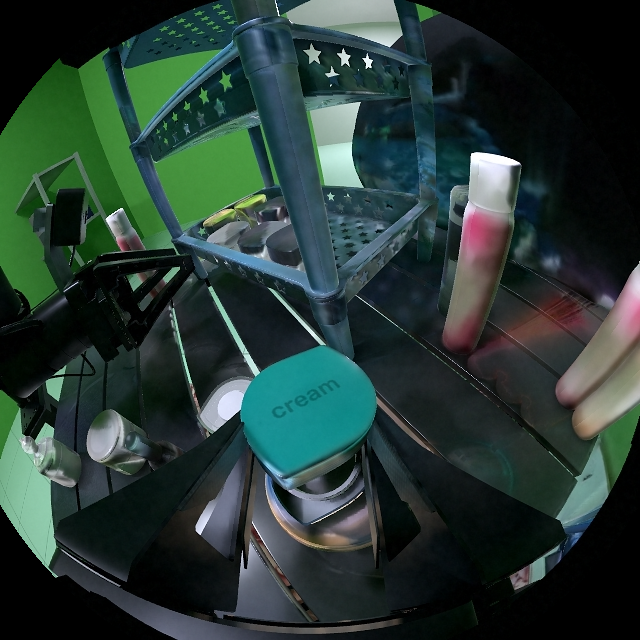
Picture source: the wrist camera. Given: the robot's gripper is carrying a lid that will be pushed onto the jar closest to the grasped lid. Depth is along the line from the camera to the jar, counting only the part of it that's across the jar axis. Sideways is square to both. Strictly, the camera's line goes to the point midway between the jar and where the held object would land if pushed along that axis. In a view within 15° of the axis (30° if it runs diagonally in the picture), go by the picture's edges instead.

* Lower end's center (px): (309, 419)
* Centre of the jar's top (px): (315, 455)
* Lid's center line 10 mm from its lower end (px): (308, 405)
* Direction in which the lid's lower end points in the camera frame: [0.00, 0.81, 0.59]
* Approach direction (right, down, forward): [0.18, 0.69, 0.70]
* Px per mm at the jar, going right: 2.5
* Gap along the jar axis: 6.7 mm
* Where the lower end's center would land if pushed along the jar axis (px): (312, 425)
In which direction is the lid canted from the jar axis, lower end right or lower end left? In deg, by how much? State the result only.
14° left
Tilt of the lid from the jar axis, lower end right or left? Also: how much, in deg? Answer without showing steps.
14° left
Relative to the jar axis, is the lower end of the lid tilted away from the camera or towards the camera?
Towards
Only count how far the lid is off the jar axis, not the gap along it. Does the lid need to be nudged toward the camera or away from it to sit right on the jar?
Toward it
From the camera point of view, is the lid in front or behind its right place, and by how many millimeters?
Behind, 11.9 mm
